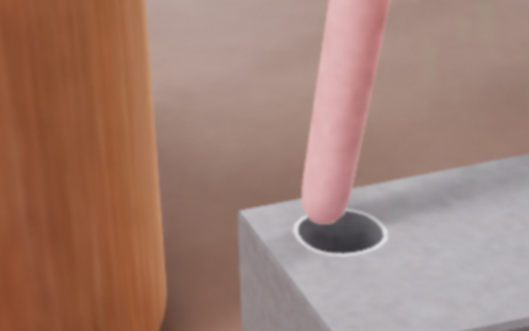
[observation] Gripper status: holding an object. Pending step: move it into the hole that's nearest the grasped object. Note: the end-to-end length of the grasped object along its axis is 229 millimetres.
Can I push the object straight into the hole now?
Not yet. Swing the object's top 8° left and 2° to the far side, pivoting on its leading end. Move the object 1.7 mm right. Then slide it straight in.
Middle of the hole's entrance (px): [340, 231]
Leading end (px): [320, 220]
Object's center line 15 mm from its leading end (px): [346, 76]
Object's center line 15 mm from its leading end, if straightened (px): [321, 72]
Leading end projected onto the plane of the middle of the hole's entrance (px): [320, 229]
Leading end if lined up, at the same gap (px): [340, 222]
